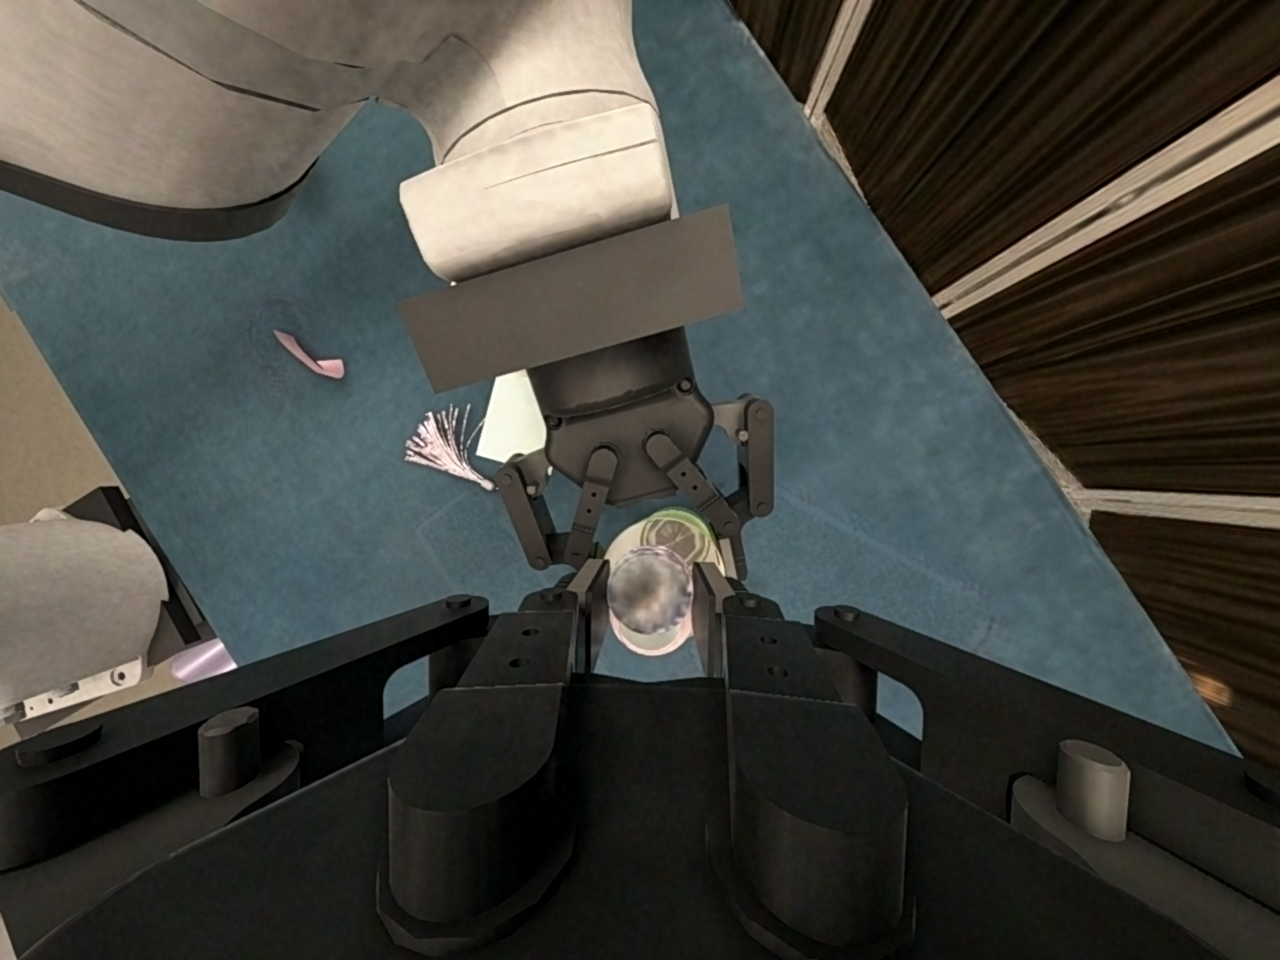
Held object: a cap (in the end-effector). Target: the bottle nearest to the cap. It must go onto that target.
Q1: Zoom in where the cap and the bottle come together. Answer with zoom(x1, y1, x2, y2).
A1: zoom(570, 440, 790, 660)
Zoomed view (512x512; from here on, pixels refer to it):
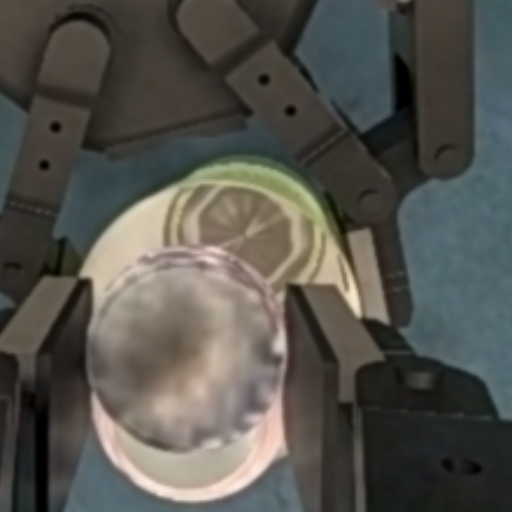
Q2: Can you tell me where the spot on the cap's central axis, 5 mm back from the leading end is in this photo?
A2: (188, 351)
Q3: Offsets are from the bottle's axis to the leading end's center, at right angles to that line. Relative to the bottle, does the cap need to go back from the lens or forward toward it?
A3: Back from the lens, 13.4 mm.
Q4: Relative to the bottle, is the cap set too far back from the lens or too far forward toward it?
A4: Too far forward toward the lens, 13.4 mm.
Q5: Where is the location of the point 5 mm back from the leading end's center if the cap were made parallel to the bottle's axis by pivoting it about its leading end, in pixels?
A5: (187, 351)
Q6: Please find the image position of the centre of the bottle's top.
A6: (185, 418)
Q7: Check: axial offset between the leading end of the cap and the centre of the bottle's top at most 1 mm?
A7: No
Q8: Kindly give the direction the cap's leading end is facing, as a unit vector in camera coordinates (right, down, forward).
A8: [0.03, -0.03, 1.00]
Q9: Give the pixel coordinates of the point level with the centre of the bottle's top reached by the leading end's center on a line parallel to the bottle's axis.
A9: (190, 330)
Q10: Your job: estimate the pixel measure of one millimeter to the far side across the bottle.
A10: 6.6
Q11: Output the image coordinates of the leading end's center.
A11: (188, 341)
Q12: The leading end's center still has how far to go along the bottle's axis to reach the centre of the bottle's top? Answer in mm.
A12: 5.3 mm
